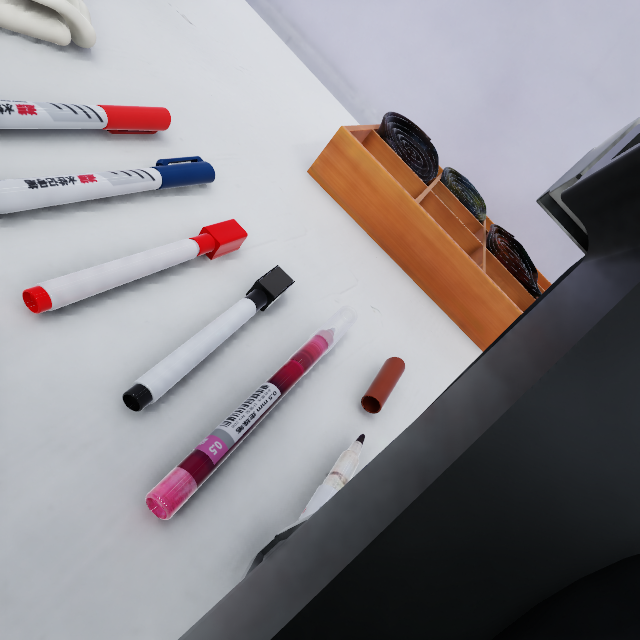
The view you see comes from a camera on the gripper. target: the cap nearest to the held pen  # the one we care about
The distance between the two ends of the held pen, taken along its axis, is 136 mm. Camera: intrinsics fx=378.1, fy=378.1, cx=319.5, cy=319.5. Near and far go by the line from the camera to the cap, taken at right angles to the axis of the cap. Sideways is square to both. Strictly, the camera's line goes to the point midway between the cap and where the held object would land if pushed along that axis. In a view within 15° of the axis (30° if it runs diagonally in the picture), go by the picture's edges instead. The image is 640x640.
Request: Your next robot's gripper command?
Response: Move the held pen 4.3 mm left. Then slide it straight in.
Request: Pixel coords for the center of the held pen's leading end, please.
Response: (363, 434)
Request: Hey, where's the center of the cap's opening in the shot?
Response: (371, 404)
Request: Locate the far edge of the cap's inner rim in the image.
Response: (367, 410)
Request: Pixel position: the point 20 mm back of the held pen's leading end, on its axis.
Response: (346, 464)
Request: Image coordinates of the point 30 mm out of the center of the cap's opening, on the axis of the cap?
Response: (347, 442)
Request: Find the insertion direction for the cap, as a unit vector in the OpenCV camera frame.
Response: [0.45, -0.37, 0.81]
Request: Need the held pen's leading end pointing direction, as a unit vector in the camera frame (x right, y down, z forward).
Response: [0.45, -0.38, 0.81]
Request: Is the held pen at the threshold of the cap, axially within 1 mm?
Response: no
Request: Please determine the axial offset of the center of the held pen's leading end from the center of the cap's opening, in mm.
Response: 19.3
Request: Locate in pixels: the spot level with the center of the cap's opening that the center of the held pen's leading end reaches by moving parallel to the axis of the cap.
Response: (377, 410)
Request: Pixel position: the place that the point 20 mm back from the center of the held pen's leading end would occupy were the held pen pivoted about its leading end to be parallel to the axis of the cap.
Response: (346, 464)
